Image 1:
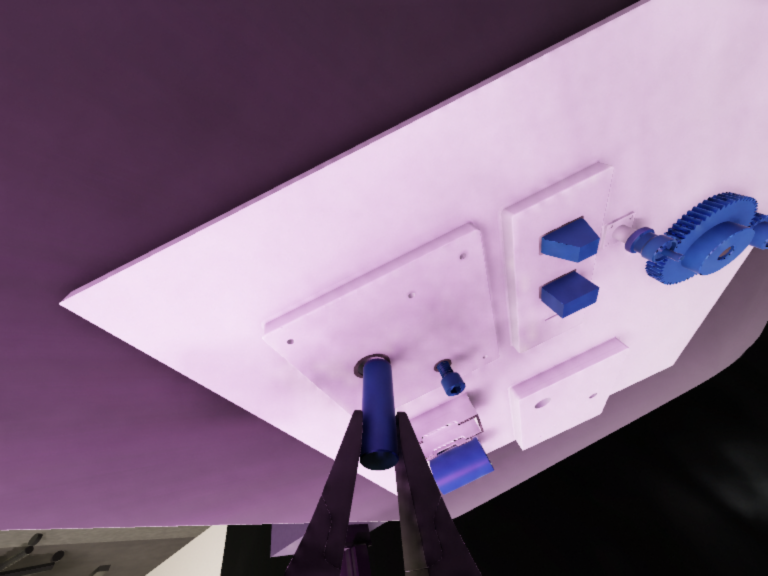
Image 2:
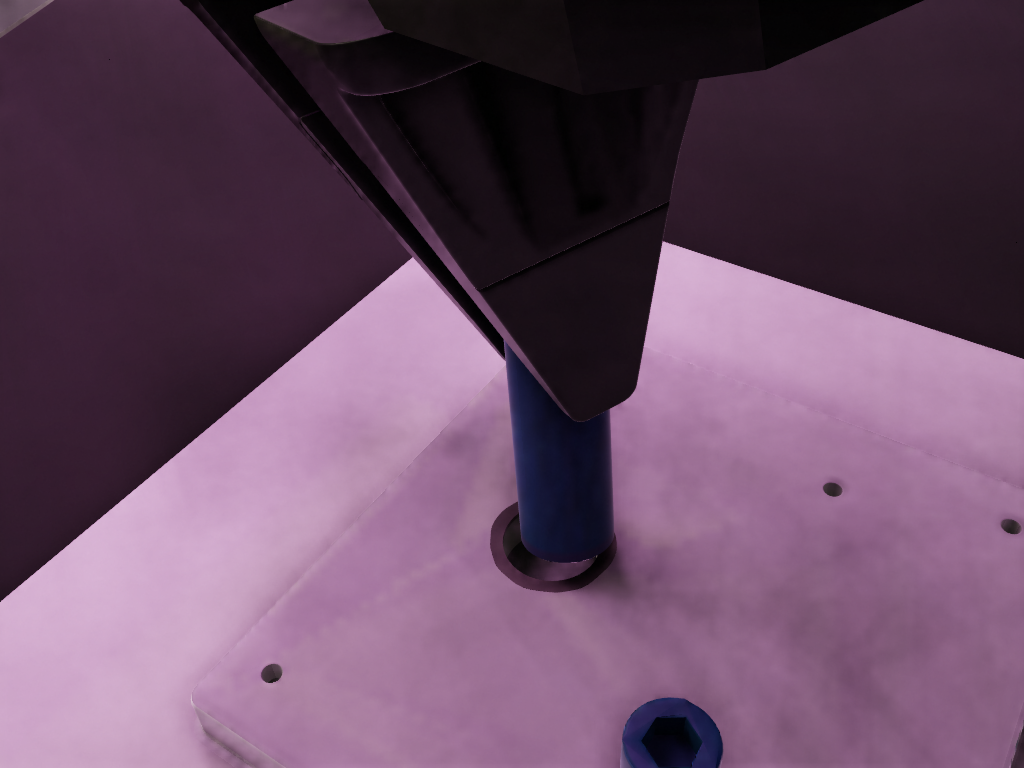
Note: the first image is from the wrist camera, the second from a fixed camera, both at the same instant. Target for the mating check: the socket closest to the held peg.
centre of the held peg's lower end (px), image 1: (377, 367)
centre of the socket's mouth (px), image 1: (372, 366)
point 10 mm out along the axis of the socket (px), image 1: (376, 381)
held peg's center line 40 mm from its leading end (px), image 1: (379, 438)
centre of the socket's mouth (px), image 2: (551, 540)
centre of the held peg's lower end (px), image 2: (567, 535)
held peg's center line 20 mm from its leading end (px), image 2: (561, 436)
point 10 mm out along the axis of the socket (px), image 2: (551, 503)
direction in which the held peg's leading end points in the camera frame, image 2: [0.08, 0.88, 0.47]
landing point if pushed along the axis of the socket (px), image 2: (567, 545)
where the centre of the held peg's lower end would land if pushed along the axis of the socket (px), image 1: (376, 364)
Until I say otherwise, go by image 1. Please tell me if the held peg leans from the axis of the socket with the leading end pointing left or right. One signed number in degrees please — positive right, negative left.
+12
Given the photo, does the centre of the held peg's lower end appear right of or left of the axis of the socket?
right
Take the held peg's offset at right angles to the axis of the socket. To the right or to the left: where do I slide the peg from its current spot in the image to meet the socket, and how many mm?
To the left, 2.6 mm
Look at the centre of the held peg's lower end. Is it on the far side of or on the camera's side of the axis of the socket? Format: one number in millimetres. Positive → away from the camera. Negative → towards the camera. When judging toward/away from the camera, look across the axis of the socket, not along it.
-1.2
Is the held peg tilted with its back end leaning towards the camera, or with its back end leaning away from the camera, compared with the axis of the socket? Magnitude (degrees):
towards, 8°
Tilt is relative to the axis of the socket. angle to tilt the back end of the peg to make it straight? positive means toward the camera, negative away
-8°
